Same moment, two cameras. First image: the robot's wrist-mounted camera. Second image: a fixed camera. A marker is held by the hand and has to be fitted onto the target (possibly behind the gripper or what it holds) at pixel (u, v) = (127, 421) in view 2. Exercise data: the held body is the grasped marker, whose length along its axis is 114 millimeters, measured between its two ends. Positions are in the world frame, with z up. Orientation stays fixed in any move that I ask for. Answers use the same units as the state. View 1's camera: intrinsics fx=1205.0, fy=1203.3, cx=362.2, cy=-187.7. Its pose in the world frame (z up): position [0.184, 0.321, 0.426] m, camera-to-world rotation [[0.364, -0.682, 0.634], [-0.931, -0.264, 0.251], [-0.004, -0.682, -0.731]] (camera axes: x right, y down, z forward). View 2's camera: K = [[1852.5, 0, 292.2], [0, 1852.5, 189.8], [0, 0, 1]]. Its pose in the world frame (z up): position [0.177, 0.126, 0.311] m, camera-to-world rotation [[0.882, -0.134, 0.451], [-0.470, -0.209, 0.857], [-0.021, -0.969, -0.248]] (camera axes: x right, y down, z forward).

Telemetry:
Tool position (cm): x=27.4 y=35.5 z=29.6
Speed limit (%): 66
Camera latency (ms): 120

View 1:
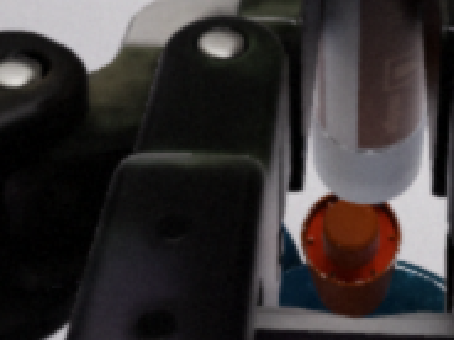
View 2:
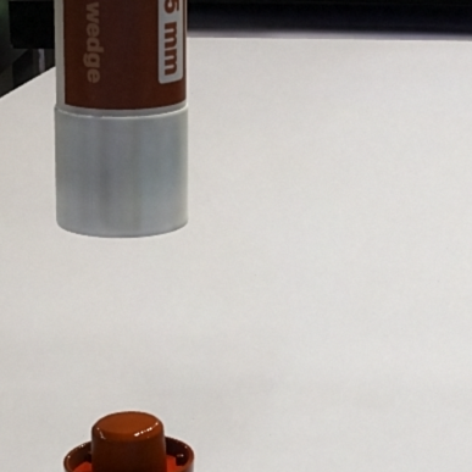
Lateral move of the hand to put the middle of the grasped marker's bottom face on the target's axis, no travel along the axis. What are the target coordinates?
x=27.5 y=35.9 z=29.6
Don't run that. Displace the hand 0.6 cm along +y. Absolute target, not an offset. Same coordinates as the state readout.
x=27.4 y=36.1 z=29.6
